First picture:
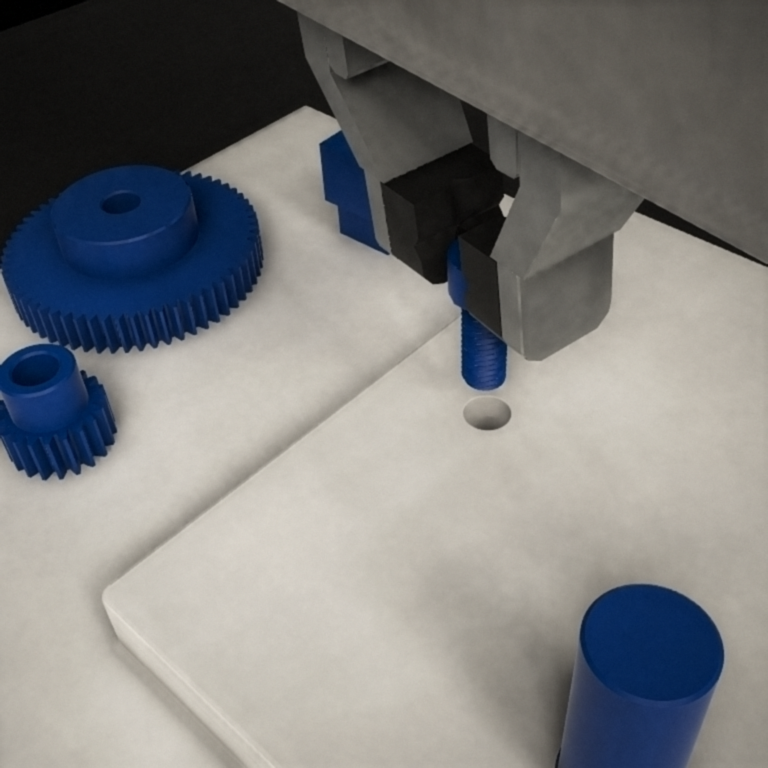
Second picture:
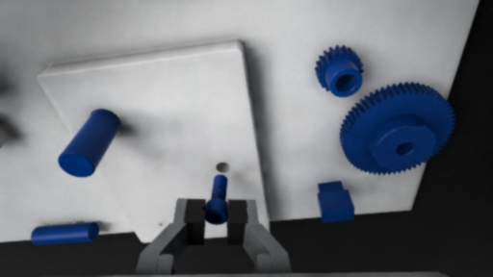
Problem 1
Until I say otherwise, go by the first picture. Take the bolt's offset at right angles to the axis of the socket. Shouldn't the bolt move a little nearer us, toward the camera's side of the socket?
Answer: No
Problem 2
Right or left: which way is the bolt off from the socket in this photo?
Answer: It's off to the left.
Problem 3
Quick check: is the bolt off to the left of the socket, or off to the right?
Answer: It's off to the left.
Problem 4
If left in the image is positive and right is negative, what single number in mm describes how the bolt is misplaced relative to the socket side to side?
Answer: +0.9 mm
